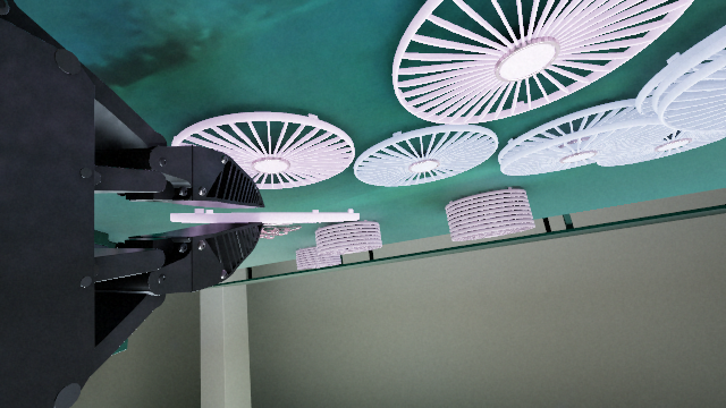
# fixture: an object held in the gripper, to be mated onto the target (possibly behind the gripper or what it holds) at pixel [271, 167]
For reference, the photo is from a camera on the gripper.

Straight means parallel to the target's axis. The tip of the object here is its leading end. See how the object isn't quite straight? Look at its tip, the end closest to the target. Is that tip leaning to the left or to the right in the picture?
Right
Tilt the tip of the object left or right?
Left
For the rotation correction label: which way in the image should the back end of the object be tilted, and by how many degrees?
Right, 4°
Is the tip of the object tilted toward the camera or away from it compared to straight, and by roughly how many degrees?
Toward the camera, 14°
